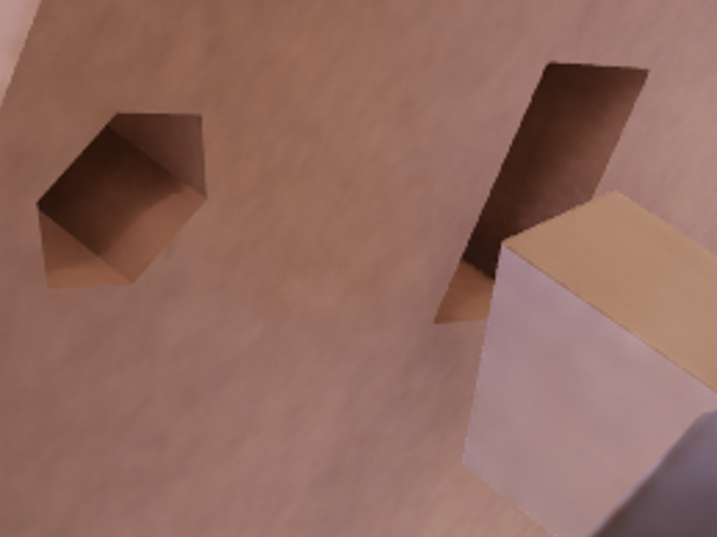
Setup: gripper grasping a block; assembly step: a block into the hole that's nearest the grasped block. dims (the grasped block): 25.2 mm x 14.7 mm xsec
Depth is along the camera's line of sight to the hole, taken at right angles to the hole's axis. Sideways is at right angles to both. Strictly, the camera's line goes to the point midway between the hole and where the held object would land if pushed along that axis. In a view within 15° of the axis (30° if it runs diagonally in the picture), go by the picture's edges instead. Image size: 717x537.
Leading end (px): [536, 327]
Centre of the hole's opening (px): [543, 194]
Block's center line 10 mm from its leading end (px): [617, 384]
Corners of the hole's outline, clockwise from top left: [547, 61], [651, 68], [539, 314], [431, 324]
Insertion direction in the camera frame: [-0.76, -0.47, 0.45]
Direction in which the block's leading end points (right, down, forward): [-0.75, -0.47, 0.46]
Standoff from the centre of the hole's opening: 12.1 mm
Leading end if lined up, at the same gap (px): [635, 256]
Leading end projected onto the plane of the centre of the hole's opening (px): [443, 260]
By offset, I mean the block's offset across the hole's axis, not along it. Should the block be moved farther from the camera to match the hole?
Yes
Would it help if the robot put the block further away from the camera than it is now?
Yes
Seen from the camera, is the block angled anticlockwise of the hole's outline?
Yes
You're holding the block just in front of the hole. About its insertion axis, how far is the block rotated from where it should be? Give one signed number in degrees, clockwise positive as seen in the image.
-20°
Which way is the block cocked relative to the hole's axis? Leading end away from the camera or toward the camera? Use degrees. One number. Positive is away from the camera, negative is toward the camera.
1
